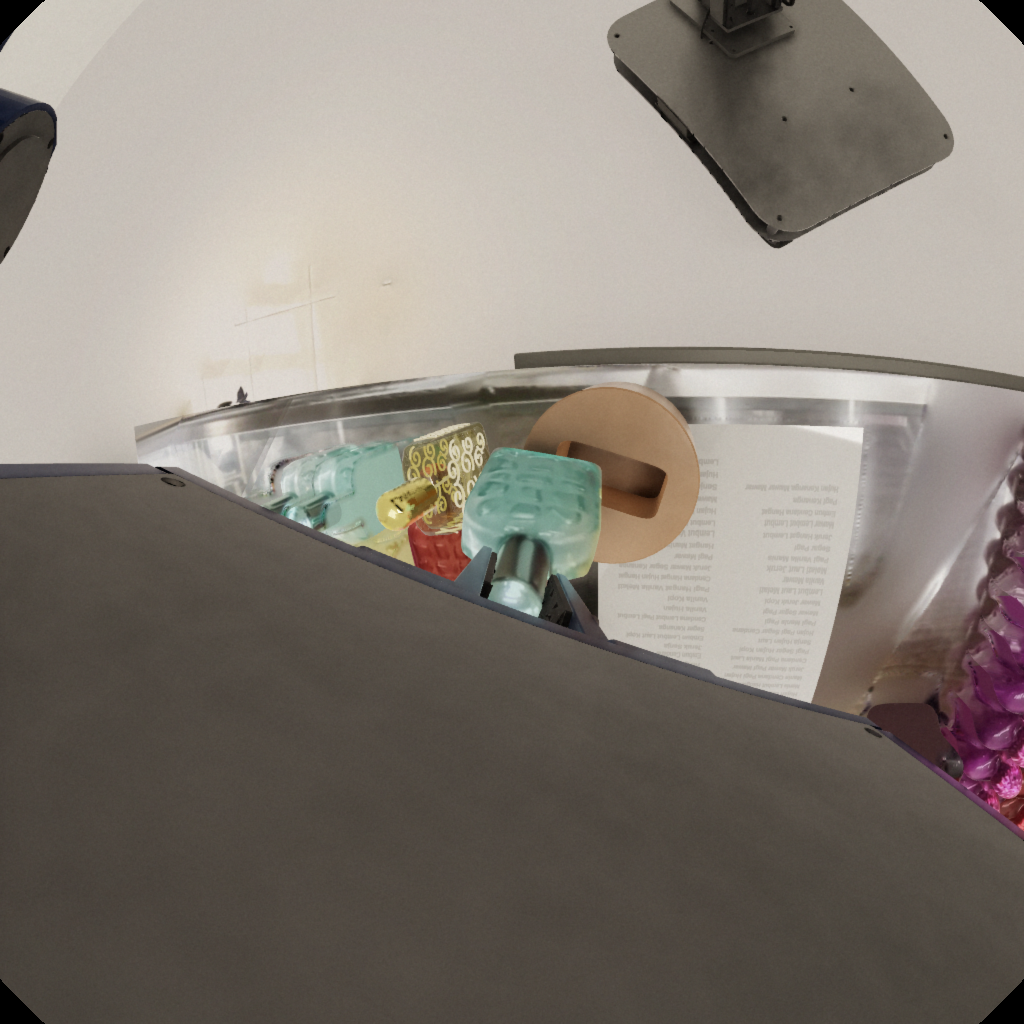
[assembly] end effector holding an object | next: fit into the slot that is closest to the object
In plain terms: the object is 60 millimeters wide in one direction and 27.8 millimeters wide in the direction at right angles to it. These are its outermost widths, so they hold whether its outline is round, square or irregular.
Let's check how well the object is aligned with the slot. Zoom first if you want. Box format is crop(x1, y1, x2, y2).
crop(310, 370, 680, 740)
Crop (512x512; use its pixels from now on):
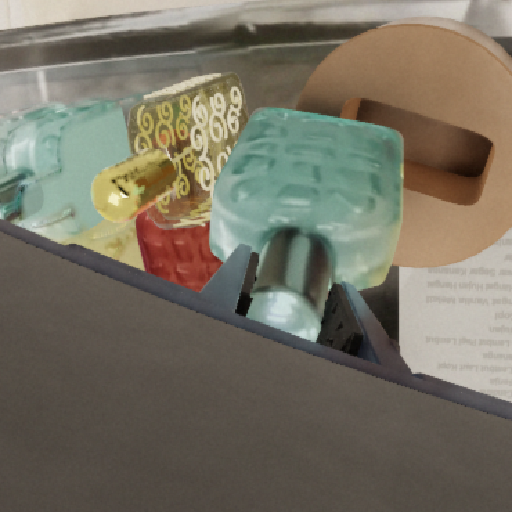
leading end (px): (324,146)
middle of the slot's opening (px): (412,151)
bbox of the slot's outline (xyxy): [328, 91, 499, 211]
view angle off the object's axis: 25.9°
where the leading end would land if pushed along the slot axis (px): (330,140)
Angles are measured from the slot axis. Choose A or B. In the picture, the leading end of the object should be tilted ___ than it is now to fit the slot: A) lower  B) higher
A
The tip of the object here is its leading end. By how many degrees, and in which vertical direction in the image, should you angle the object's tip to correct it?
10.0° down
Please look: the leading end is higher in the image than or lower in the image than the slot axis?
higher
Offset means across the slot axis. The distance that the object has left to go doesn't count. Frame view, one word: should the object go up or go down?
down
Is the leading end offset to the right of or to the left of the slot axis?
left
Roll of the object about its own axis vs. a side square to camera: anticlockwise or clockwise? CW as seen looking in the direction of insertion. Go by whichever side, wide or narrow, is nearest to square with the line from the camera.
anticlockwise
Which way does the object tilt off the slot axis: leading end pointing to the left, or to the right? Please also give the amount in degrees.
left, 9.1°
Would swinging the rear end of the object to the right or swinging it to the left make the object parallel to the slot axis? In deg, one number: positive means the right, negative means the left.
-9.1
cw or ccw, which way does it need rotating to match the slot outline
cw
